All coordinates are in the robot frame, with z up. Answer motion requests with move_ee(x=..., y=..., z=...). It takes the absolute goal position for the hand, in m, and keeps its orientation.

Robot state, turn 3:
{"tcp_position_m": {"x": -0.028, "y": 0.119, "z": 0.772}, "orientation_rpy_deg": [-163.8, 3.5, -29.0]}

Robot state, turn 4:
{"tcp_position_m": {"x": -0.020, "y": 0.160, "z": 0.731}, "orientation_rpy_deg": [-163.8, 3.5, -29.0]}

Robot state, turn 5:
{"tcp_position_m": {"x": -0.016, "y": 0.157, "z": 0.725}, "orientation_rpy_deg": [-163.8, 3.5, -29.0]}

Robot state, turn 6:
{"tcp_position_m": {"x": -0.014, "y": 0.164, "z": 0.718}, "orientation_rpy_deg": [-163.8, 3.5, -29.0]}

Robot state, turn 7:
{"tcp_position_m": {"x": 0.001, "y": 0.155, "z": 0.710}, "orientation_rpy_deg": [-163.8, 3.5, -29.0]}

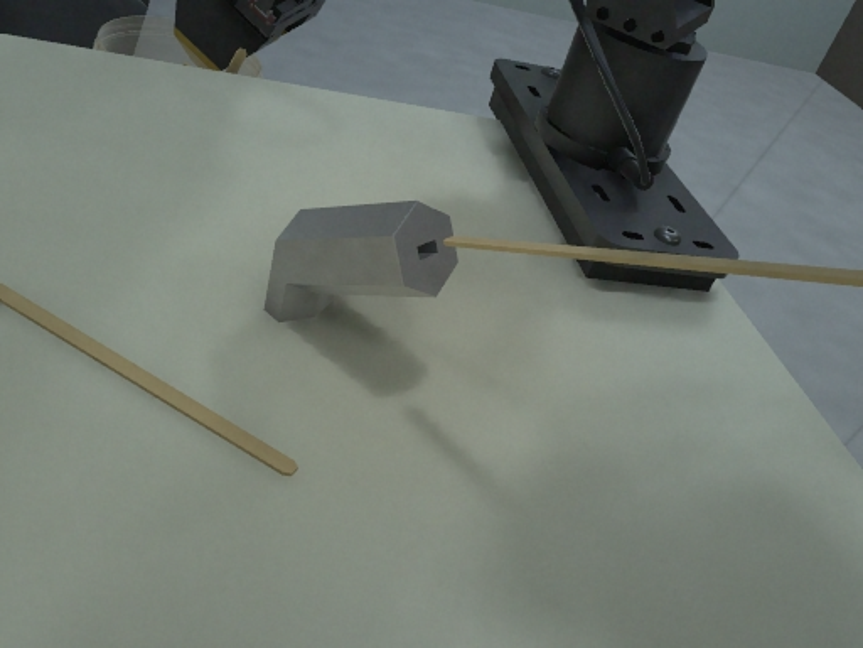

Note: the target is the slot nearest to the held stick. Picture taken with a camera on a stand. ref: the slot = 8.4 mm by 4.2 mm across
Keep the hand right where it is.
move_ee(x=0.001, y=0.155, z=0.710)
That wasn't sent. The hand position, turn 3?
{"x": -0.028, "y": 0.119, "z": 0.772}
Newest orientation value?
[-163.8, 3.5, -29.0]
